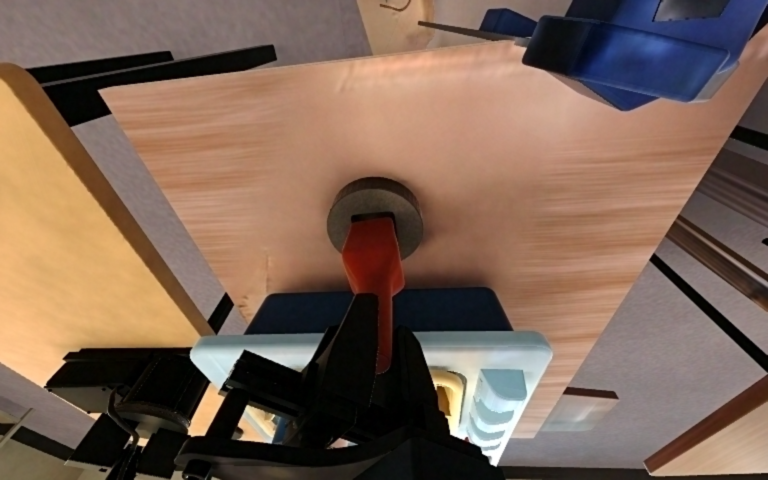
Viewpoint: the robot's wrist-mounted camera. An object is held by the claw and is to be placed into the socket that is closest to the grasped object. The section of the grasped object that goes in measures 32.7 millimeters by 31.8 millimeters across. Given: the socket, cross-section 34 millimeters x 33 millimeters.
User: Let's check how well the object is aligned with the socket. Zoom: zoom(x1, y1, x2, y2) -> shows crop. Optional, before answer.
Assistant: zoom(290, 210, 440, 360)
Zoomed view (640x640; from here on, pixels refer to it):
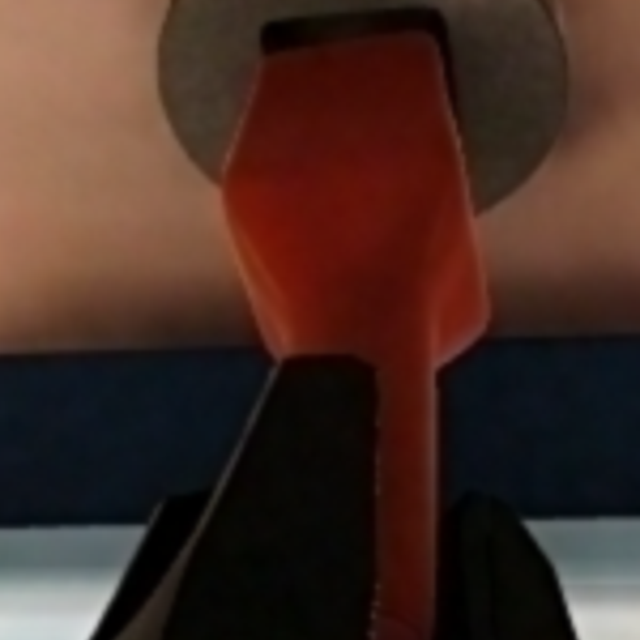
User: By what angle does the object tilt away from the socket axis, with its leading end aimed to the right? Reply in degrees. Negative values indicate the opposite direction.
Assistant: -3
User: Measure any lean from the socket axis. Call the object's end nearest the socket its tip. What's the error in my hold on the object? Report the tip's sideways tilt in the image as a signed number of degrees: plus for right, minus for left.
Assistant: -3°
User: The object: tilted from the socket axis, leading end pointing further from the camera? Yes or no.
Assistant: Yes
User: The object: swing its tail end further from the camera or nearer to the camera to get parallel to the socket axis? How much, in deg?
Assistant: 9° further
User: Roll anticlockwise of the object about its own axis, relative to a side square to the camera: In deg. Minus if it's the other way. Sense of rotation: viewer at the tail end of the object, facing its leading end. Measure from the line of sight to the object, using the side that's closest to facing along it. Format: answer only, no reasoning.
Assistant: +10
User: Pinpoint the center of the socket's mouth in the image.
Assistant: (361, 92)
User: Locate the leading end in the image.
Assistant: (358, 123)
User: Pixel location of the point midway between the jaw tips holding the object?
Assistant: (350, 511)
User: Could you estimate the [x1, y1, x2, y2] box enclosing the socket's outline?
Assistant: [252, 3, 463, 172]
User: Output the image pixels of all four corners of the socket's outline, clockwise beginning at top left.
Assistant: (252, 19), (445, 3), (463, 160), (287, 172)
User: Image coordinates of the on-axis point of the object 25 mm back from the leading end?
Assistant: (358, 201)
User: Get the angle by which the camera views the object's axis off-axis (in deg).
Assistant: 29
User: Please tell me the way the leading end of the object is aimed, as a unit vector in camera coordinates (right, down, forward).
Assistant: [-0.03, -0.48, 0.87]
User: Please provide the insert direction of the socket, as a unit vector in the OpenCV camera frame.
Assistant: [0.04, -0.61, 0.79]
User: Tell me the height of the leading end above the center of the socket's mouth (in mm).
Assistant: 9
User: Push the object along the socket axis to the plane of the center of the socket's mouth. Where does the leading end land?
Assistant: (361, 93)
